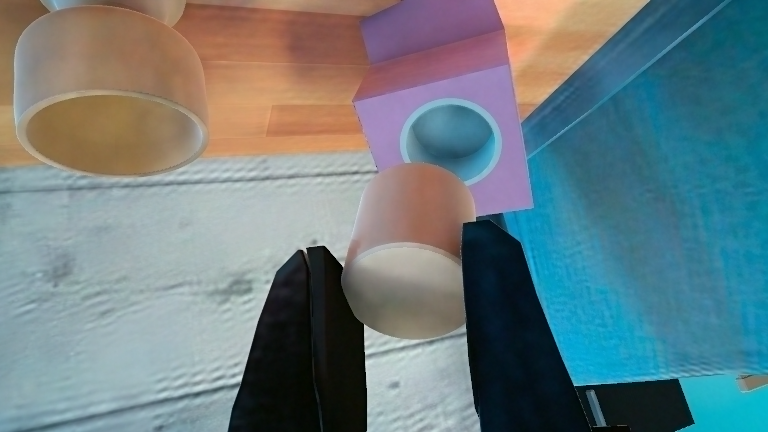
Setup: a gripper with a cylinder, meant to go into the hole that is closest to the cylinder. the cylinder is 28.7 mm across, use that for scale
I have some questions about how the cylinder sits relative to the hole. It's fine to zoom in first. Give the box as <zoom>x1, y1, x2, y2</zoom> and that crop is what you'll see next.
<zoom>220, 10, 620, 410</zoom>
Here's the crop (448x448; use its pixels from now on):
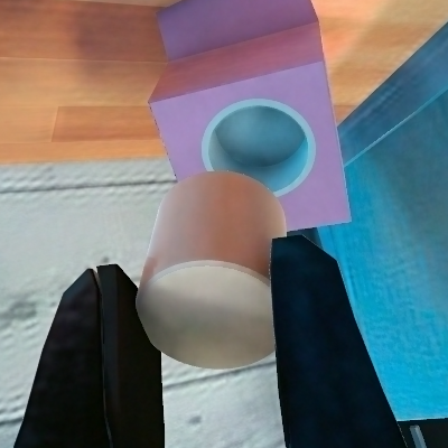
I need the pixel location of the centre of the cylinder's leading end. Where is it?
[220, 225]
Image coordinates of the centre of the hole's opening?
[257, 152]
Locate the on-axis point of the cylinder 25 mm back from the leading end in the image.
[213, 306]
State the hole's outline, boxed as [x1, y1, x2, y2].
[208, 105, 308, 194]
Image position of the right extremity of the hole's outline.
[307, 158]
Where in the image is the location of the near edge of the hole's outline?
[264, 106]
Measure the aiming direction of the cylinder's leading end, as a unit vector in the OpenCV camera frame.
[0.11, -0.61, 0.79]
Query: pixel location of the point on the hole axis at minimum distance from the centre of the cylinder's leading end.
[246, 250]
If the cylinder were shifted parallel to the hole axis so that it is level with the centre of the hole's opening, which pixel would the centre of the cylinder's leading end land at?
[237, 131]
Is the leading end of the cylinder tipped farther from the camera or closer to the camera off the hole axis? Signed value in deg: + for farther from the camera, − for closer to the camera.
0
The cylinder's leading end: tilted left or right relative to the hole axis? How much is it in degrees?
Left, 3 deg
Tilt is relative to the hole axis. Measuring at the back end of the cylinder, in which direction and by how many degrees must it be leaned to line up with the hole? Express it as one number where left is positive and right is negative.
+3°
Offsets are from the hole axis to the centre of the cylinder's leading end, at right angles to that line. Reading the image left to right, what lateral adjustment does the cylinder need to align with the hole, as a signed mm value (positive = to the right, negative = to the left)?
+6.7 mm
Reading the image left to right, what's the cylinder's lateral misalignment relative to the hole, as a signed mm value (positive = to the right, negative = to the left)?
-6.7 mm
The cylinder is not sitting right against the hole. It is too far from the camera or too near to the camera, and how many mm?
Too near to the camera, by 6.1 mm.
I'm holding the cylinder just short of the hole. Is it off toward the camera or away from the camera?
It's off toward the camera.
